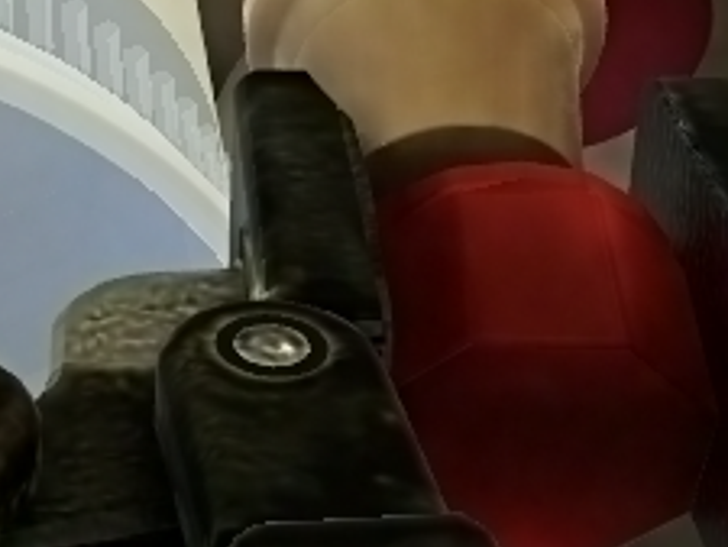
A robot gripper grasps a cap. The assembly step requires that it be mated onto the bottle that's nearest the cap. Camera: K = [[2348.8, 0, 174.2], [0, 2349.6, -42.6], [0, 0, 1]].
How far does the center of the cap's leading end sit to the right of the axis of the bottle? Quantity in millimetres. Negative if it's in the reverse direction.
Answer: 2.0
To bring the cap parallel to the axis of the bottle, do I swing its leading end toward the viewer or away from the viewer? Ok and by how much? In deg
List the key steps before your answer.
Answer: If it were straight, the cap would be seen about 48° from end-on
It's seen about 49° from end-on
Its back end leans 49 - 48 = 1° away from the viewer, so its leading end points toward the viewer
Answer: away, 1°
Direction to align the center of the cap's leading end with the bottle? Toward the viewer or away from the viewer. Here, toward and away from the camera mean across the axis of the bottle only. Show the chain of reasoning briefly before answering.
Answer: Leading end at (496, 284), bottle at (455, 220)
Gap along the axis ≈ 1.9 mm
Pushed straight on, it lands at (493, 264)
Its miss has a component of 49.0 px away from the viewer
Scale that way ≈ 10.19 px/mm
Offset = 49.0 / 10.19 = 4.8 mm
Answer: toward
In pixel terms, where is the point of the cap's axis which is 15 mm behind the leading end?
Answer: (526, 466)
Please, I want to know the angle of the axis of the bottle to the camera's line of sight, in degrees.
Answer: 47°
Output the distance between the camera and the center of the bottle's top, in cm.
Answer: 15.9 cm
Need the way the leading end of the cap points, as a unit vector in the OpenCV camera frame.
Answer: [-0.02, -0.65, 0.76]
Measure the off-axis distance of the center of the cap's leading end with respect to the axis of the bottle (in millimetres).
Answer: 5.2 mm
